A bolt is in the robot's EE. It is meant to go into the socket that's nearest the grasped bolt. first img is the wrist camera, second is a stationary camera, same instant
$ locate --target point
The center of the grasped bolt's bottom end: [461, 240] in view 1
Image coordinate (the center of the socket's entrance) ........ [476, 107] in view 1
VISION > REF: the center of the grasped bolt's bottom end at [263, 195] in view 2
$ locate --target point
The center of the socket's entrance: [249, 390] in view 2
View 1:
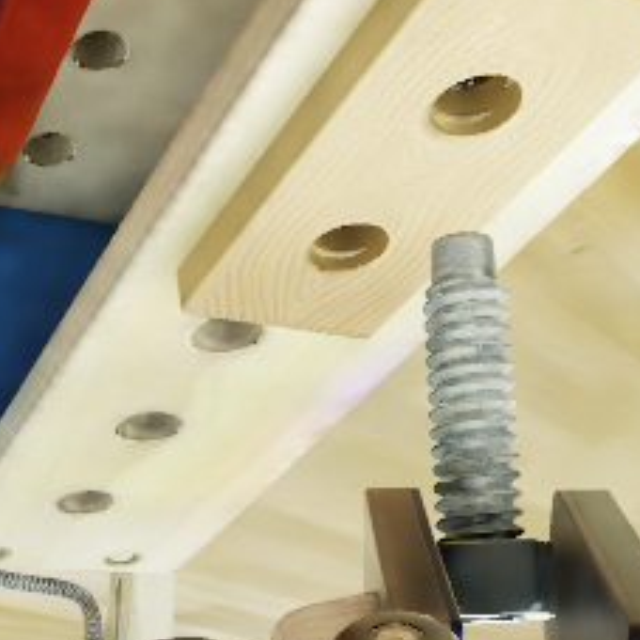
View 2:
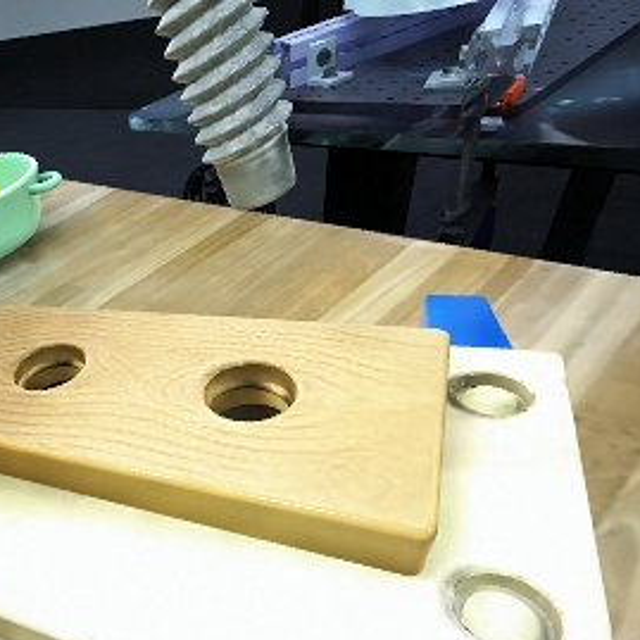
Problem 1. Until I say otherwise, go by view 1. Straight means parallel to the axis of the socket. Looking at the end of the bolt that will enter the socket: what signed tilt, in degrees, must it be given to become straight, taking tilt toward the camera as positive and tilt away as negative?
-12°

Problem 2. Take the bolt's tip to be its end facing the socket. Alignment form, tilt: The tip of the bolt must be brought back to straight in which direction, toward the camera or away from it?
The tip must be brought back 12° away from the camera.

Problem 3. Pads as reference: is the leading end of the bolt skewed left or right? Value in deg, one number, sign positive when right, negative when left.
-1

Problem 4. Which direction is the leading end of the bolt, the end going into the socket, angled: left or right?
right

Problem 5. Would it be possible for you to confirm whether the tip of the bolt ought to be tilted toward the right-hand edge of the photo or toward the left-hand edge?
It ought to be tilted toward the left-hand edge.

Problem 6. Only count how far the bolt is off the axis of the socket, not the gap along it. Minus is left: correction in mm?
6.5 mm

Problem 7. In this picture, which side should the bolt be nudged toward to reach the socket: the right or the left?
It should be nudged toward the right.

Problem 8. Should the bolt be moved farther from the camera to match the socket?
Yes
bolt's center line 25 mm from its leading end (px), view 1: [473, 421]
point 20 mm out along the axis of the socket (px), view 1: [506, 220]
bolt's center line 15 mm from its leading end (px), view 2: [225, 72]
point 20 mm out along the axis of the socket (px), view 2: [244, 268]
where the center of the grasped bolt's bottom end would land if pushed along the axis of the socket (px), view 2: [265, 353]
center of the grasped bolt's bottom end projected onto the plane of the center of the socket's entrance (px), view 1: [425, 93]
